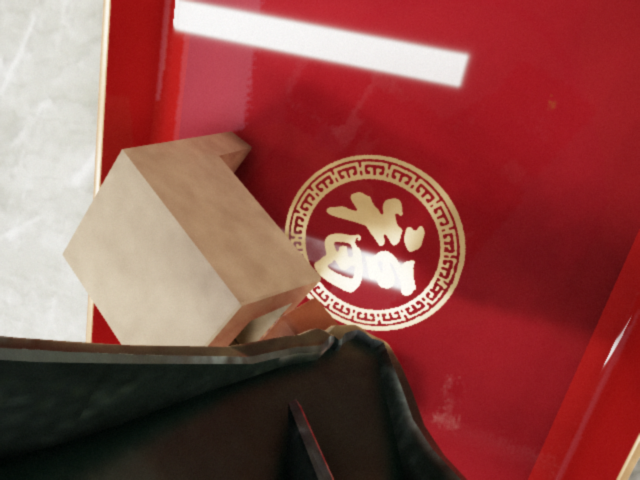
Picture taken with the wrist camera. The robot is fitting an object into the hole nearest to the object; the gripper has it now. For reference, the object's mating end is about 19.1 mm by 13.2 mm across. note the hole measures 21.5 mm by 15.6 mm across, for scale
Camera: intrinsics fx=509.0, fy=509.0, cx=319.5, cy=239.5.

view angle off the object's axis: 74 deg
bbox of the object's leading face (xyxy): [242, 295, 313, 353]
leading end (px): [276, 327]
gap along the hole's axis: 4.0 mm
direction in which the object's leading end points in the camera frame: [-0.62, -0.70, 0.35]
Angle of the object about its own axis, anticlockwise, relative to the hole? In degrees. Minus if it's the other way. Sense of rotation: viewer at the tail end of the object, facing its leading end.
0
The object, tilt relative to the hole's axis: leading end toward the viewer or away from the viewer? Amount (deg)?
away, 4 deg
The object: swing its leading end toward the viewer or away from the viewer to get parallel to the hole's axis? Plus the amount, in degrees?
toward, 4 deg
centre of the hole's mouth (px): [249, 337]
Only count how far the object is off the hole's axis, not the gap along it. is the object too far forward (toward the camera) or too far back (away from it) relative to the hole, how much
too far forward, 8.6 mm
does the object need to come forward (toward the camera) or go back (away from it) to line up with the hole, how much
back, 8.6 mm
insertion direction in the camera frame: [-0.63, -0.73, 0.28]
